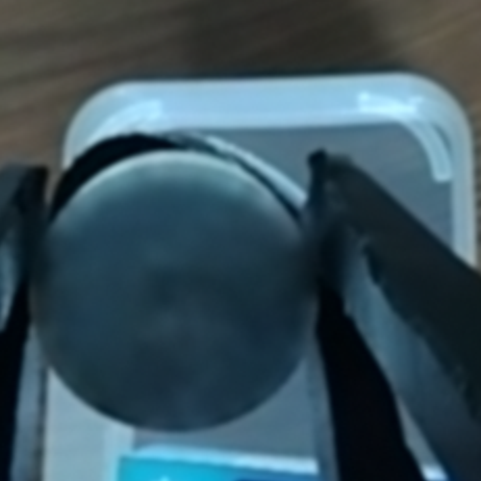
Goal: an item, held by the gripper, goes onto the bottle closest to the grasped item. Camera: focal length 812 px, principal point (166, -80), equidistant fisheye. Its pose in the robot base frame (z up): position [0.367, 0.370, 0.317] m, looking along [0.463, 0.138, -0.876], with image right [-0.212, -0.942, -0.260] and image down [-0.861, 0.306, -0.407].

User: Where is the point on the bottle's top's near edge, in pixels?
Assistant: (223, 229)
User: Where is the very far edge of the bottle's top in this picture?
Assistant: (44, 209)
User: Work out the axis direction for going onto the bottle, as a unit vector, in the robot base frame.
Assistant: [0.00, 0.00, -1.00]
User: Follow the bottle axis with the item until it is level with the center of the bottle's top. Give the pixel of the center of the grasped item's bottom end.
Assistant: (191, 275)
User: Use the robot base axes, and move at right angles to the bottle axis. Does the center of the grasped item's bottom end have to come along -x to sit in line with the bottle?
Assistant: No
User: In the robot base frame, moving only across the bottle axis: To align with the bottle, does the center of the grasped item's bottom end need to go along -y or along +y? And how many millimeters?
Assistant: 6.5 mm +y
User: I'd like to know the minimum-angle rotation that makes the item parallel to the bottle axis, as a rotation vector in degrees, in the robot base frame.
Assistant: [-11, 14, 0]
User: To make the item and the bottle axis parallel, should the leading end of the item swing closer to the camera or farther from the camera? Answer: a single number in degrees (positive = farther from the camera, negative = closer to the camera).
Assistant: -15.6
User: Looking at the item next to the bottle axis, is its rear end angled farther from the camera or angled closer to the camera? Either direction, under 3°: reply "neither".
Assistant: Closer
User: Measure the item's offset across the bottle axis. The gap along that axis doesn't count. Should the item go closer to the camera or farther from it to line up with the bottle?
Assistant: Farther
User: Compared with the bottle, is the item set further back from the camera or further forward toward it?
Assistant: Further forward
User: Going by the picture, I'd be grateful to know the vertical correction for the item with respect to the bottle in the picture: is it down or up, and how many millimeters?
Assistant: Up, 6.4 mm
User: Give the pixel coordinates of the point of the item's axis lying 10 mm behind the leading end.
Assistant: (174, 294)
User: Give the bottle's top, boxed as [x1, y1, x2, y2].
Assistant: [44, 129, 222, 311]
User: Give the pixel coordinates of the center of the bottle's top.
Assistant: (130, 220)
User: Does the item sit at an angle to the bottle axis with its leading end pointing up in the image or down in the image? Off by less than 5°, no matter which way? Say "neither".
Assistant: Up
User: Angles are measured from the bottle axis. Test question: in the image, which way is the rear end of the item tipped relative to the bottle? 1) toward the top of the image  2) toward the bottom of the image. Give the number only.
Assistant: 2
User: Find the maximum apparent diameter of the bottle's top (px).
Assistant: 183
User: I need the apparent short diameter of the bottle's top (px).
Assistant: 177
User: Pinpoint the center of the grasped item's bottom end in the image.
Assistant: (174, 275)
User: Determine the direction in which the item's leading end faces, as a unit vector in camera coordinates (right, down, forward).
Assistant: [0.01, 0.23, 0.97]
